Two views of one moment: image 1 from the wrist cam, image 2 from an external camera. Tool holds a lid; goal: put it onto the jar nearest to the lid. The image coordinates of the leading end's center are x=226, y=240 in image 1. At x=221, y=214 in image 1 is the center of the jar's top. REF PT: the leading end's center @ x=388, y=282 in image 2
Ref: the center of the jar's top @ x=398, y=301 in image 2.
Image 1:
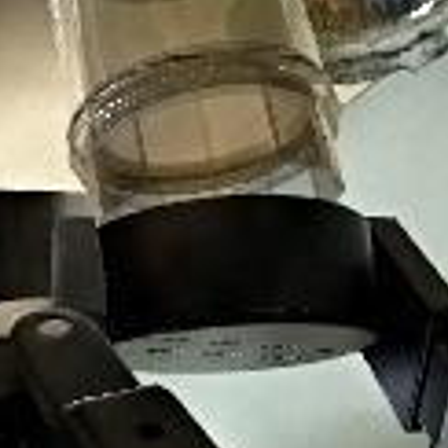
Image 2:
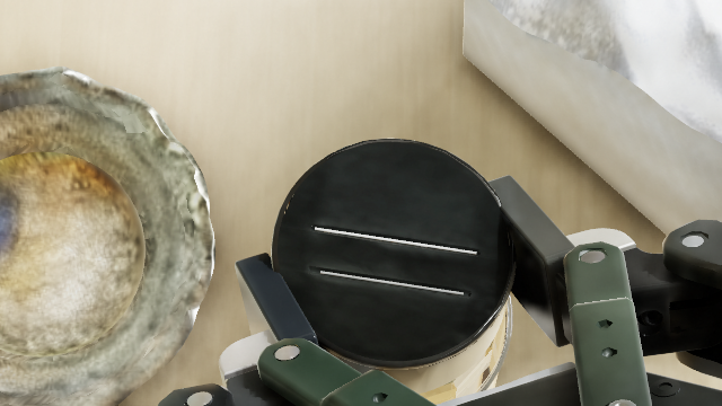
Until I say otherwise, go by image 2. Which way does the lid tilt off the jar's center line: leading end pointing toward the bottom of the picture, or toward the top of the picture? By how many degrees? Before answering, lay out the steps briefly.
Leading end at x=388, y=282
10 mm back along its center line: x=391, y=266
If it were straight, that would be at x=387, y=271
The difference has a component of 4.9 px toward the top of the picture
At about 4.75 px/mm, that's 4.9 / 4.75 = 1.0 mm
Its rear end leans asin(1.0 / 10) = 6° that way, so its leading end points toward the bottom of the picture
Final answer: 6 degrees down
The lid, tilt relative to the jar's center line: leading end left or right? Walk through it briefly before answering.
Leading end at x=388, y=282
10 mm back along its center line: x=391, y=266
If it were straight, that would be at x=387, y=271
The difference has a component of 3.5 px right
At about 4.9 px/mm, that's 3.5 / 4.9 = 0.7 mm
Its rear end leans asin(0.7 / 10) = 4° that way, so its leading end points left
Final answer: left
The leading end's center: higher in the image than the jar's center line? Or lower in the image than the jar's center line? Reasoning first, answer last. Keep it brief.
Leading end at x=388, y=282, jar at x=398, y=301
Gap along the axis ≈ 3.4 mm
Pushed straight on, it lands at x=388, y=286
Its miss has a component of 15.4 px toward the top of the picture
Scale that way ≈ 4.64 px/mm
Offset = 15.4 / 4.64 = 3.3 mm
Final answer: higher
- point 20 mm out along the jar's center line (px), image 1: x=243, y=326
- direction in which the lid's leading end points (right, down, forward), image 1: [-0.02, -0.97, 0.24]
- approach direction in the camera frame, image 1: [-0.13, -0.94, 0.31]
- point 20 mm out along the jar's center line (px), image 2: x=398, y=279
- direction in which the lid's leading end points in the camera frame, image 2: [-0.05, 0.37, 0.93]
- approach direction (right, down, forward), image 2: [0.02, 0.27, 0.96]
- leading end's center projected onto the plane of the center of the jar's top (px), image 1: x=223, y=222
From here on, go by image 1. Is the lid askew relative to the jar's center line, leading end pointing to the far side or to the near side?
near side
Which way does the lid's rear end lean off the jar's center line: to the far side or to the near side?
far side
